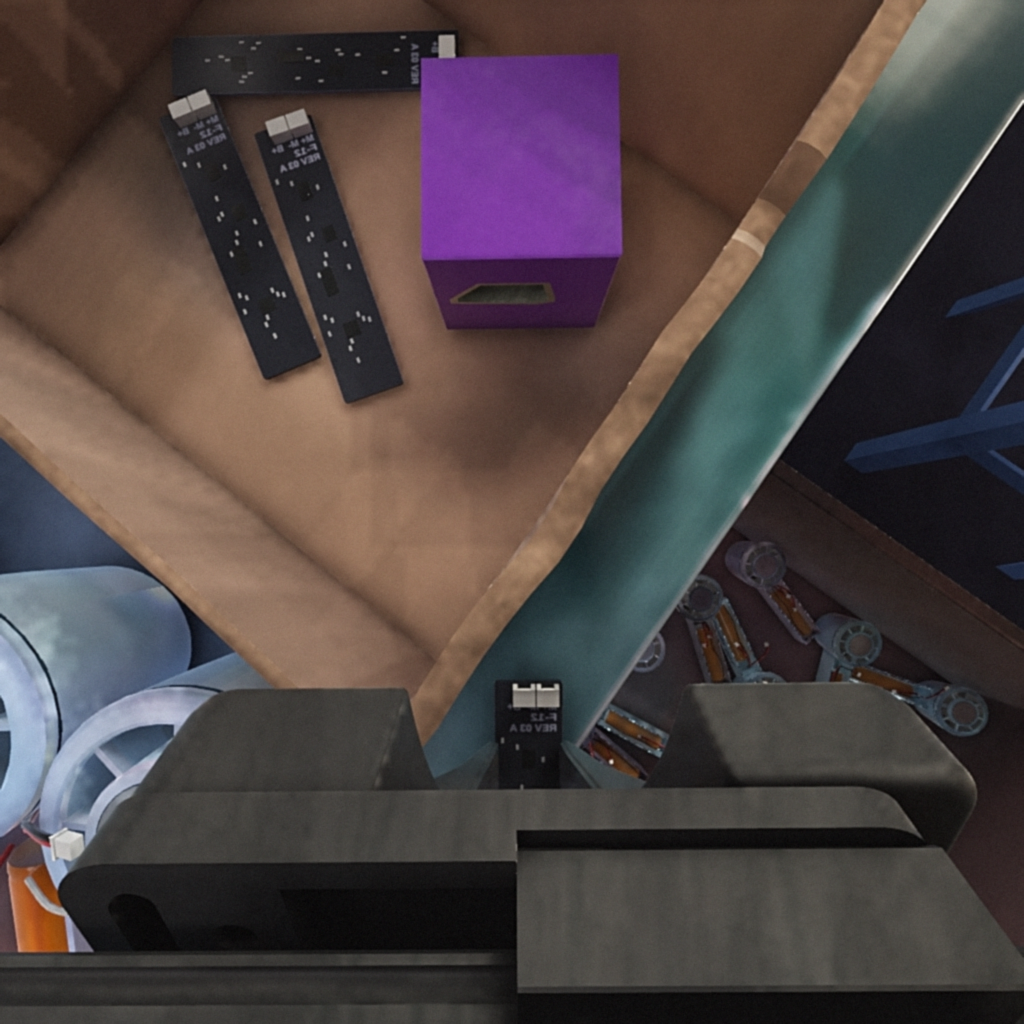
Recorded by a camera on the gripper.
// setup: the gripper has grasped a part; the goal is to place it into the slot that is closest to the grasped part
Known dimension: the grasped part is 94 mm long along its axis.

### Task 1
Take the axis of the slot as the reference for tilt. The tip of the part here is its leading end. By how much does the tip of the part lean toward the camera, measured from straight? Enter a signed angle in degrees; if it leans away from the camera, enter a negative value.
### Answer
10°
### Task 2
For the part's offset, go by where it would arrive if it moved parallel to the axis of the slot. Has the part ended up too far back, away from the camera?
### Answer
Yes
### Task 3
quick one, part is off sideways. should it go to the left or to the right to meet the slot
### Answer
to the left
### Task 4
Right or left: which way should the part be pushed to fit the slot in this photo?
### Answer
It should be pushed to the left.
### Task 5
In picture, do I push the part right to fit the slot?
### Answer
No
